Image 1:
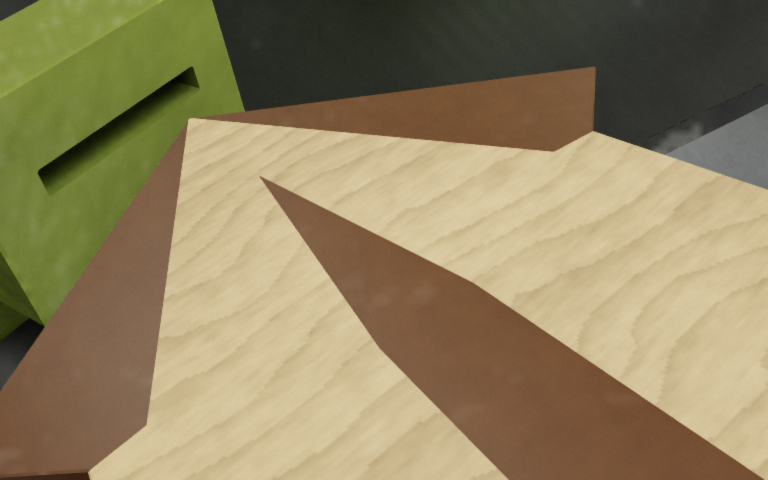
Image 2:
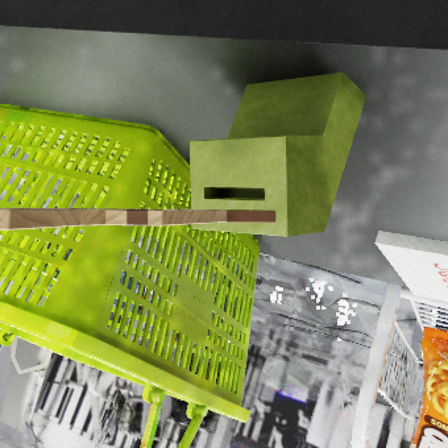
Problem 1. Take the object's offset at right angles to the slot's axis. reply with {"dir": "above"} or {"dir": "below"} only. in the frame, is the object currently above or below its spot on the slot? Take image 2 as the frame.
{"dir": "below"}

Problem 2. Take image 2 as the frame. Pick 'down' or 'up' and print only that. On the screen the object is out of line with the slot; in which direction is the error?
down

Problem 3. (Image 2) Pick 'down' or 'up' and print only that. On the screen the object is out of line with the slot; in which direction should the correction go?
up

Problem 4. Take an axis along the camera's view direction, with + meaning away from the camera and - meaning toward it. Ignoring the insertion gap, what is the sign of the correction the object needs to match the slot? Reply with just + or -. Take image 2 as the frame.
+

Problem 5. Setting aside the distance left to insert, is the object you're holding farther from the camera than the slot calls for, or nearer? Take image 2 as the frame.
Nearer

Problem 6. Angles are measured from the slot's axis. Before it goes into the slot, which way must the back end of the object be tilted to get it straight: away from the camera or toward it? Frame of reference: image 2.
The back end must be tilted 16° away from the camera.

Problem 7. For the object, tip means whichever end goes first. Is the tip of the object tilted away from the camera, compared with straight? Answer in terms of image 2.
Yes

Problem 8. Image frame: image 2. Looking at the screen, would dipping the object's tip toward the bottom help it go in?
No

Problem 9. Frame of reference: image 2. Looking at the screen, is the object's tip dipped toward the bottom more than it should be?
Yes
